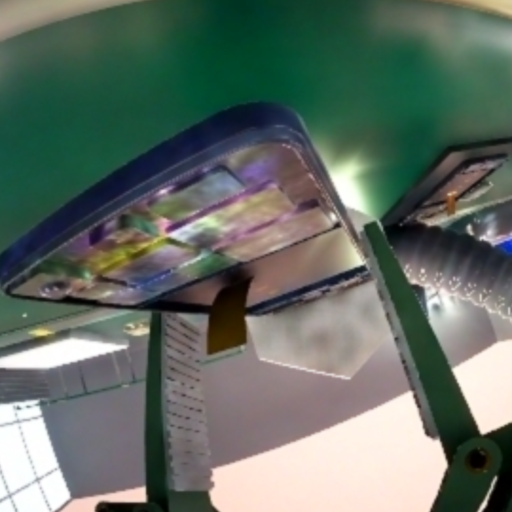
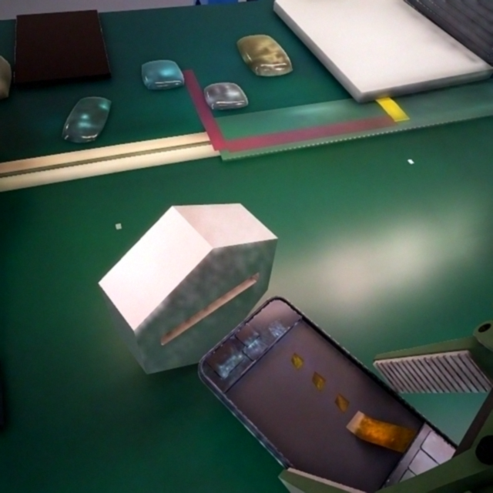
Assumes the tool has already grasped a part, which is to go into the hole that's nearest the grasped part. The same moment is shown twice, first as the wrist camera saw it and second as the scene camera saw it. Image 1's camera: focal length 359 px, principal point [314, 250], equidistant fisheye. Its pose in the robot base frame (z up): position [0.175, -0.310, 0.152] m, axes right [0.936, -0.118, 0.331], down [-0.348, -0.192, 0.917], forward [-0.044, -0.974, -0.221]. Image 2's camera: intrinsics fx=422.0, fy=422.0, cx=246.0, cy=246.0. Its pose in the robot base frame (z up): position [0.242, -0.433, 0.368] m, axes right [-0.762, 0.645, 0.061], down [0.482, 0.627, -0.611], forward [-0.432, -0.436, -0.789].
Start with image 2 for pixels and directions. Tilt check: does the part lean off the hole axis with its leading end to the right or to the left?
Left
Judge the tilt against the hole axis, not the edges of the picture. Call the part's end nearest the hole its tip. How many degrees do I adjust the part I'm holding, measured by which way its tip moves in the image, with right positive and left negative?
5°
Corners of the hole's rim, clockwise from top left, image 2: [160, 338], [259, 271], [257, 280], [161, 346]
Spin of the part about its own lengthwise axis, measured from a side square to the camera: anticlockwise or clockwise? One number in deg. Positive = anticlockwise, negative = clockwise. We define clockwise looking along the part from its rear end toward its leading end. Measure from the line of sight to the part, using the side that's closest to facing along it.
-22
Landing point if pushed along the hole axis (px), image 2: [215, 303]
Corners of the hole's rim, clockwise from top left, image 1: [260, 301], [373, 261], [379, 278], [265, 317]
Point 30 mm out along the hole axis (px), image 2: [242, 340]
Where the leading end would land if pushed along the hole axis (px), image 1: [317, 294]
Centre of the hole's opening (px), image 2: [212, 307]
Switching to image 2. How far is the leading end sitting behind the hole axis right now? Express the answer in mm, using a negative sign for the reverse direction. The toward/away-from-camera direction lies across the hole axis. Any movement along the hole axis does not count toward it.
-1
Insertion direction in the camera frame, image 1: [0.12, 0.19, 0.97]
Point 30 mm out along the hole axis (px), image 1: [313, 285]
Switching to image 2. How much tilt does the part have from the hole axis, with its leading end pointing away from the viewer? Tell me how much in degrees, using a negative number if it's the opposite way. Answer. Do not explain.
-4
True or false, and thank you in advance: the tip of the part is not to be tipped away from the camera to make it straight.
False
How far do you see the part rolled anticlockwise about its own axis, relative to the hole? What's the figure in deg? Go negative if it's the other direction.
0
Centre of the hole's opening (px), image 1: [319, 290]
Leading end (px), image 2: [236, 327]
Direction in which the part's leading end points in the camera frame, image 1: [0.22, 0.18, 0.96]
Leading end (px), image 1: [313, 291]
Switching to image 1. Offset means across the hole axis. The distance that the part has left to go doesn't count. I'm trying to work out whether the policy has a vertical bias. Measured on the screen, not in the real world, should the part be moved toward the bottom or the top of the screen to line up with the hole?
Top
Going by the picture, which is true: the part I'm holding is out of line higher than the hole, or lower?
lower
